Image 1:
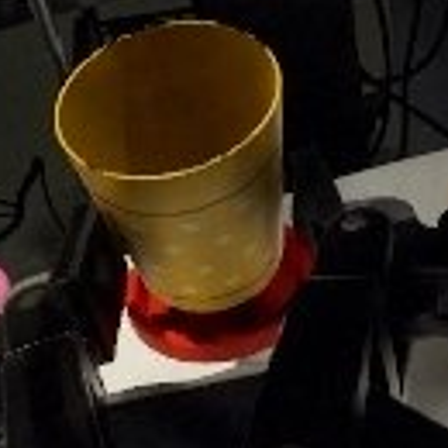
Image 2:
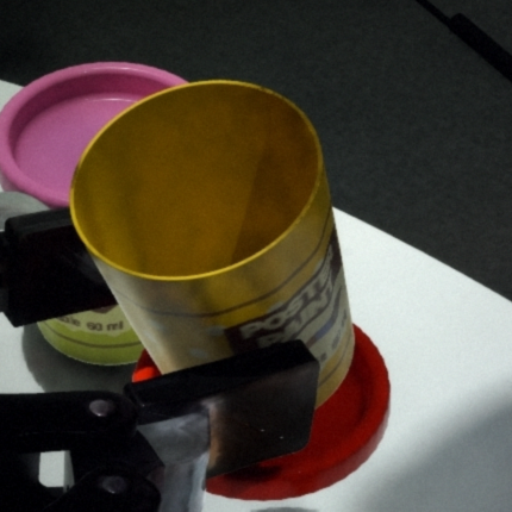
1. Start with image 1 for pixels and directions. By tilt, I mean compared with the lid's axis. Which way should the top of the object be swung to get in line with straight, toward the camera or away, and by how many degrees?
Away from the camera, 15°
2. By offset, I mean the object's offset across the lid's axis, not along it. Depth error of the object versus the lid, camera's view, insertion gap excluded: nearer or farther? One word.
farther
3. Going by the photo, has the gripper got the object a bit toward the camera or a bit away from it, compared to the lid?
A bit away from the camera, 1 mm.
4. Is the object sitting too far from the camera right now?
Yes
